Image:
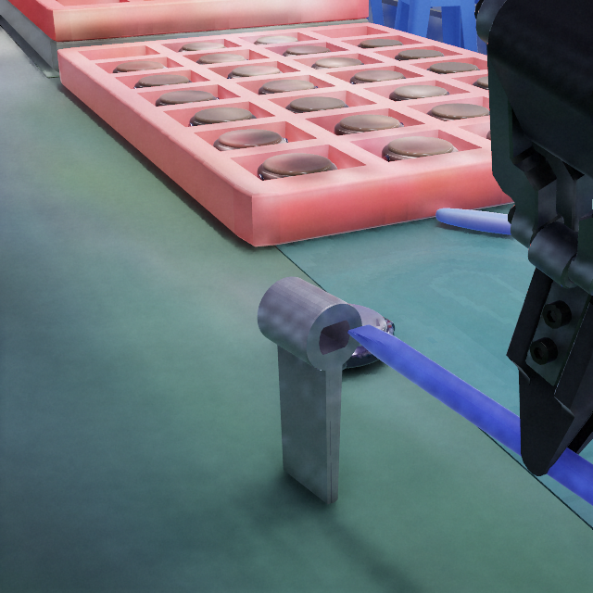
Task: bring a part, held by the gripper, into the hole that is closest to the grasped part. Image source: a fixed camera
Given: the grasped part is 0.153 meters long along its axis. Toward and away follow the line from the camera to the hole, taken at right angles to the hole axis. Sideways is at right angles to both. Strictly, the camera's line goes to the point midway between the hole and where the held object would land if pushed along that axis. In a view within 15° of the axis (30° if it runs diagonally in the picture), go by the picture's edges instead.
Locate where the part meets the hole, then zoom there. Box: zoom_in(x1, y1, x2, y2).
zoom_in(300, 250, 440, 390)
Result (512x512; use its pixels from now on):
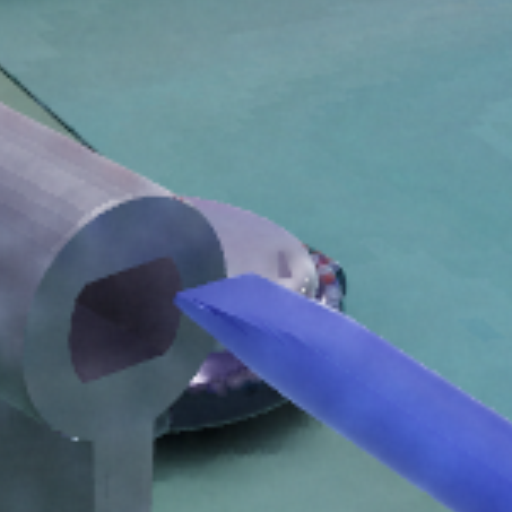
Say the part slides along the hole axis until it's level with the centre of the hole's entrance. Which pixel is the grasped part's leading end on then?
(192, 276)
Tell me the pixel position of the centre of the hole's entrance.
(126, 319)
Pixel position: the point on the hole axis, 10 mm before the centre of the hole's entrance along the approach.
(202, 362)
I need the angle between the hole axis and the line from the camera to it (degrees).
46°
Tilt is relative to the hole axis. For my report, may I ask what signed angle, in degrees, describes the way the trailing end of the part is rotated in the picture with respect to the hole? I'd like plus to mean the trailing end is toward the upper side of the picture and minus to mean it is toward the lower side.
-4°
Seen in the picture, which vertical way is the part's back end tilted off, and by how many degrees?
Down, 4°
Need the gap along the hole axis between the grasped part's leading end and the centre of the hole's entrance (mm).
2.4 mm
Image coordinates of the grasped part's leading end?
(210, 286)
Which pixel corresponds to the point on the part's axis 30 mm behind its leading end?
(445, 442)
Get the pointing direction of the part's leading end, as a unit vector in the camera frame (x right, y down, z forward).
[-0.56, -0.38, 0.73]
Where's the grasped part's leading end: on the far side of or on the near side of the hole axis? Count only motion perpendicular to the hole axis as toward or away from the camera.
far side
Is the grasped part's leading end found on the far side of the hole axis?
yes
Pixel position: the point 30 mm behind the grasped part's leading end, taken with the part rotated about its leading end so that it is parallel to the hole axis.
(458, 420)
